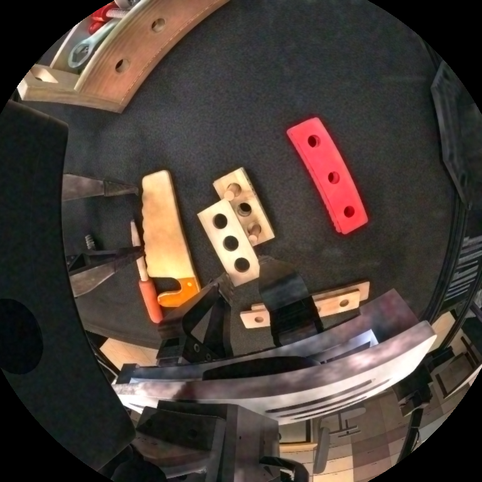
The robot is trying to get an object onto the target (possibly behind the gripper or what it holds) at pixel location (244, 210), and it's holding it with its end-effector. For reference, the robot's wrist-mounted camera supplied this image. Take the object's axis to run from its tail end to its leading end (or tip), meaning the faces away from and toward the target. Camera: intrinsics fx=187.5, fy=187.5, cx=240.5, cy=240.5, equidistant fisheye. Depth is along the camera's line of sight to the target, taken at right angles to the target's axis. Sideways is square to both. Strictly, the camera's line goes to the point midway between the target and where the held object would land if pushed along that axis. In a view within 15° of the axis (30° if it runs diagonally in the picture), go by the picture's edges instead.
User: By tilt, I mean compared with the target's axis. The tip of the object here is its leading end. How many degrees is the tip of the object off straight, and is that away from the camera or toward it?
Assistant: 9.7°, away from the camera

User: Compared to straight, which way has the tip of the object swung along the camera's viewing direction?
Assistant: Away from the camera

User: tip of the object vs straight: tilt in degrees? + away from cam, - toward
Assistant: +9.7°

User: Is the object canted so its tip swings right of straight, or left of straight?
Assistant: Right

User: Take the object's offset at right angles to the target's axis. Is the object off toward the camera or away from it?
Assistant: away

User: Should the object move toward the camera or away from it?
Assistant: toward

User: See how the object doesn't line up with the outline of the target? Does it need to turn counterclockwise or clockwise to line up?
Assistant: clockwise

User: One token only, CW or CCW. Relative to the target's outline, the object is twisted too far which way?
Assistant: CCW
